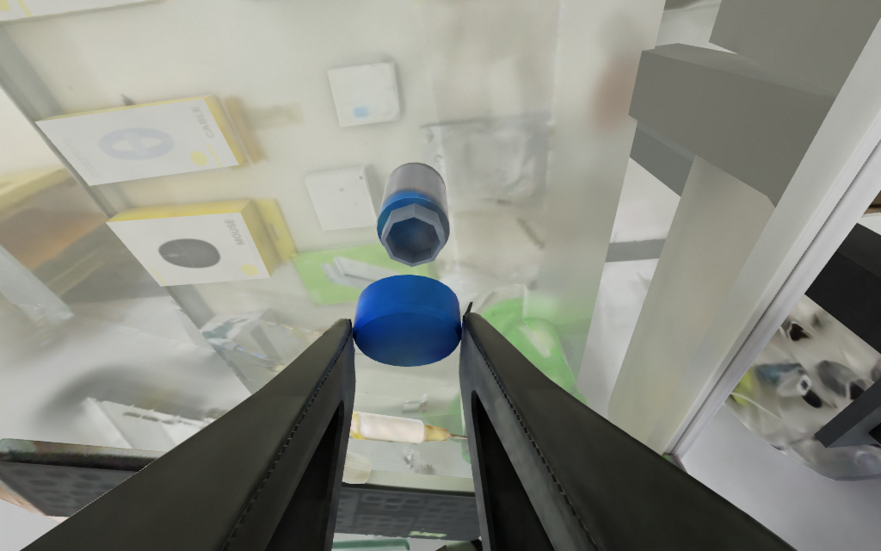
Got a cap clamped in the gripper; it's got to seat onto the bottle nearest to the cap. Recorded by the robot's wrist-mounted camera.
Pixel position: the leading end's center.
[408, 308]
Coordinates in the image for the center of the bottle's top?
[412, 241]
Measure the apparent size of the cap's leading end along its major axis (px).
102
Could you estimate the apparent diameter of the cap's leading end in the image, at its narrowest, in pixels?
62
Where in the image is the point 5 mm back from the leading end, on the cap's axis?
[408, 325]
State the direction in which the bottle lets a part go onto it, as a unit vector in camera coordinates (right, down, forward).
[-0.03, -0.63, 0.78]
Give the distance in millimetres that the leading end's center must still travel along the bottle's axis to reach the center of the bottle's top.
31.5 mm
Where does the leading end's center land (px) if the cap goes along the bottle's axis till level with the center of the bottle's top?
[412, 240]
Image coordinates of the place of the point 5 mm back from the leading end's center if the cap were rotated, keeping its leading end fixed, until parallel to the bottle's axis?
[407, 323]
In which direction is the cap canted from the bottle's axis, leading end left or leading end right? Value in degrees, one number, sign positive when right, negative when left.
-1
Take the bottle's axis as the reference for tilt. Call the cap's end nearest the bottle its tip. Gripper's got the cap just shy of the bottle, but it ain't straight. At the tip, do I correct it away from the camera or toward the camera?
Away
